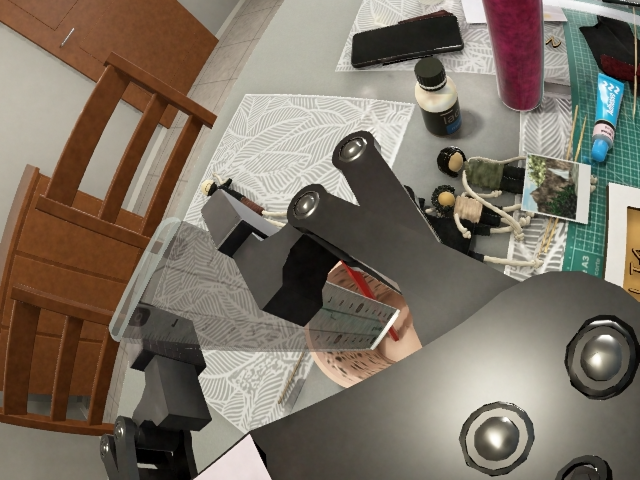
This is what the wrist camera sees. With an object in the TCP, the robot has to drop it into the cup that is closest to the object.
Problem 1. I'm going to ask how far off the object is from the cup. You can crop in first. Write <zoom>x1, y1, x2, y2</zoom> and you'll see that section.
<zoom>250, 170, 540, 460</zoom>
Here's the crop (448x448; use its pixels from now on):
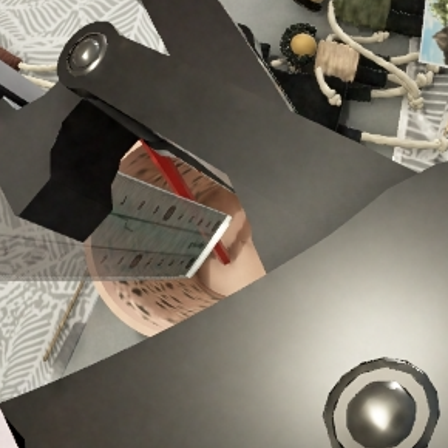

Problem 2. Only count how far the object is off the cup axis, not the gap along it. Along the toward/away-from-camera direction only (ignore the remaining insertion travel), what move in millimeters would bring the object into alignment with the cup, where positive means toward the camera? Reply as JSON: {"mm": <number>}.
{"mm": -13.3}

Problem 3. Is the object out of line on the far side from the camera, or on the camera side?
On the camera side, 13.3 mm.

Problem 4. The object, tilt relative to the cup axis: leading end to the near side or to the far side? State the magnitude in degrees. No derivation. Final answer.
1° to the near side

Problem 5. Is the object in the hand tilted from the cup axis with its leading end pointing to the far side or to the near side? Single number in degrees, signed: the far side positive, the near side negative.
-1

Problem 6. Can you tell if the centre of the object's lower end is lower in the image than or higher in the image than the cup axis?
lower

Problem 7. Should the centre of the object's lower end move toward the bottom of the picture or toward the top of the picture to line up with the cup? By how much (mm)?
4.7 mm up

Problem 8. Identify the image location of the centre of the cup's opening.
(182, 232)

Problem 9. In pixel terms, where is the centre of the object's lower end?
(210, 247)

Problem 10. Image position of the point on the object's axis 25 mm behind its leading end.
(191, 244)

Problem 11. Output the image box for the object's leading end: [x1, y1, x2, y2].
[188, 216, 233, 277]

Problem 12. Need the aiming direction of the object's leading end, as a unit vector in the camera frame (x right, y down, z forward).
[0.46, 0.29, 0.84]

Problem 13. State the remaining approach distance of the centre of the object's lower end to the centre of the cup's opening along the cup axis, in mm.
1.7 mm

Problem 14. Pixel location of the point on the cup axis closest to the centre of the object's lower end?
(181, 232)

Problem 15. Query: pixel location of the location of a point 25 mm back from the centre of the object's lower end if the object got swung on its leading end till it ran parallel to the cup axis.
(192, 245)

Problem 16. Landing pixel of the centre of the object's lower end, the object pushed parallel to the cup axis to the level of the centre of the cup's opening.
(212, 247)
